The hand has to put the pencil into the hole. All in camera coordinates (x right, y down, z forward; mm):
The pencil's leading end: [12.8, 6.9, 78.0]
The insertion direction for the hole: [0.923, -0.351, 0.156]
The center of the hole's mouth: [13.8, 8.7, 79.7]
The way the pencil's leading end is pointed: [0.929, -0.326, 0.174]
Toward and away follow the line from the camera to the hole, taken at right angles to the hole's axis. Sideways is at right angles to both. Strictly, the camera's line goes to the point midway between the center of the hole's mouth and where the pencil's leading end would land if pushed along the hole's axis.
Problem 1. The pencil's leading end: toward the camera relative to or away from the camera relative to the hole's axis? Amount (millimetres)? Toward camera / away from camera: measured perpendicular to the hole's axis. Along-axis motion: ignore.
2 mm toward

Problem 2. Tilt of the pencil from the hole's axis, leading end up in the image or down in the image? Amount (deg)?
1° down

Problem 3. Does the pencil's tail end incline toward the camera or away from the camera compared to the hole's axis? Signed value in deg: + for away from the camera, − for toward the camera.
-1
